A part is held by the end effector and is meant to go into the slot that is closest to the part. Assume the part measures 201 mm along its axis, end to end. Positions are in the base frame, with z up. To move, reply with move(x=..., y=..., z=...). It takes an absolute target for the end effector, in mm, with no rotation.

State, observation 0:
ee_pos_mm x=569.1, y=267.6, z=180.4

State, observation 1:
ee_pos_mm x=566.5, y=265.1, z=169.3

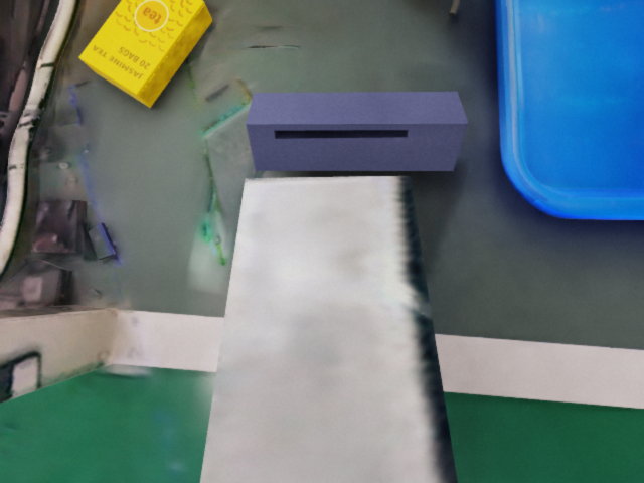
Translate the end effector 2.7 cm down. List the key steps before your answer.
Now at x=566.5, y=265.1, z=169.3
Move by x=0.0, y=0.0, z=-27.0
x: 566.5 + 0.0 = 566.5
y: 265.1 + 0.0 = 265.1
z: 169.3 - 27.0 = 142.3
Answer: move(x=566.5, y=265.1, z=142.3)
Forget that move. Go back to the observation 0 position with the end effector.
move(x=569.1, y=267.6, z=180.4)
